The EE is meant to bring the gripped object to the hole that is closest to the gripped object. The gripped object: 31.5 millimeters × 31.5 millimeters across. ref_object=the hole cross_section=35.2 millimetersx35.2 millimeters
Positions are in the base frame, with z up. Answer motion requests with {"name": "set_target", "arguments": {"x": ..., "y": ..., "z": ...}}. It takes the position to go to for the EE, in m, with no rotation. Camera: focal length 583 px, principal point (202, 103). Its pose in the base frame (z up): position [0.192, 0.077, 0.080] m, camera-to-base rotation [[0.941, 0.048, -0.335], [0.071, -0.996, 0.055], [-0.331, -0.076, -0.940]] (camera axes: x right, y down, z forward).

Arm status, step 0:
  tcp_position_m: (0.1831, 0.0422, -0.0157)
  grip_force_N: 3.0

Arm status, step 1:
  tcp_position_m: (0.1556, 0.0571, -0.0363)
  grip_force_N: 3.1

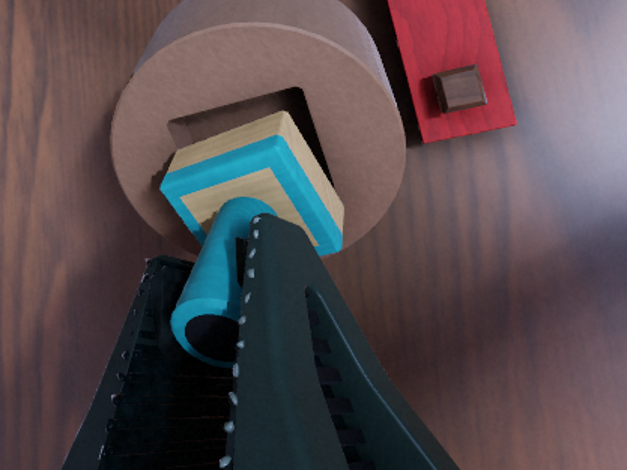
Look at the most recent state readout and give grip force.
3.1 N
